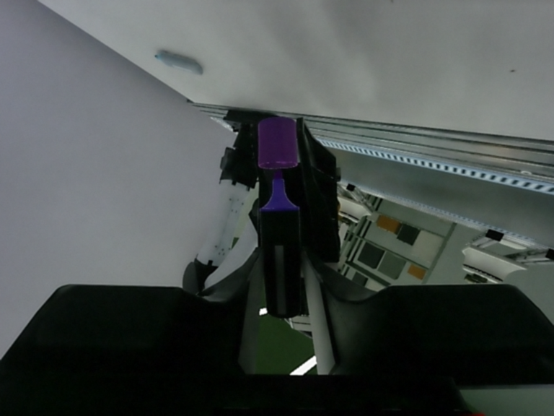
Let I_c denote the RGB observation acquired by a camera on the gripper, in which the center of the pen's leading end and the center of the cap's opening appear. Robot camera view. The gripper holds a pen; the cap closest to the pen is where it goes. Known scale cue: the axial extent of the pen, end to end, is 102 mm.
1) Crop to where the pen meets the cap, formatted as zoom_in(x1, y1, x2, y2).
zoom_in(230, 110, 330, 210)
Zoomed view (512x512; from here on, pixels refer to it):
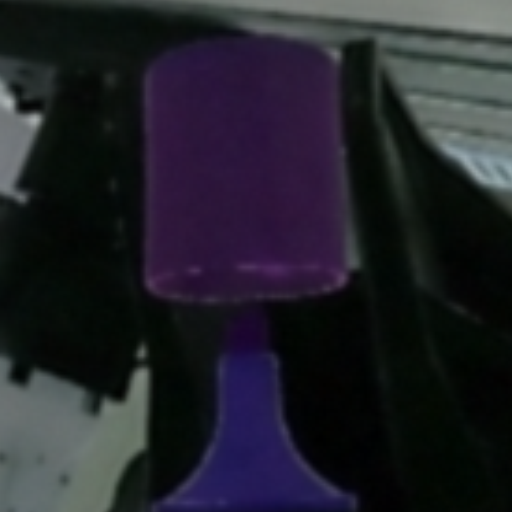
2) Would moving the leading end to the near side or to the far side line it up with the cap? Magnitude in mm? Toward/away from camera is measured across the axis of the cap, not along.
0 mm
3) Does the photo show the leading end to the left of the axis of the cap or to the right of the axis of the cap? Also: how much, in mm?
0 mm
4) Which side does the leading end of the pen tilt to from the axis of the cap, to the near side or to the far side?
Near side
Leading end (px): [246, 307]
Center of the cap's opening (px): [246, 283]
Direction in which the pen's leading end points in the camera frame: [-0.04, -1.00, -0.03]
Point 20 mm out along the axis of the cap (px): [249, 430]
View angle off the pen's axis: 82 degrees
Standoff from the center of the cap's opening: 3 mm
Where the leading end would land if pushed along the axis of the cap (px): [246, 284]
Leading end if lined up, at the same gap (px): [247, 307]
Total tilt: 6 degrees
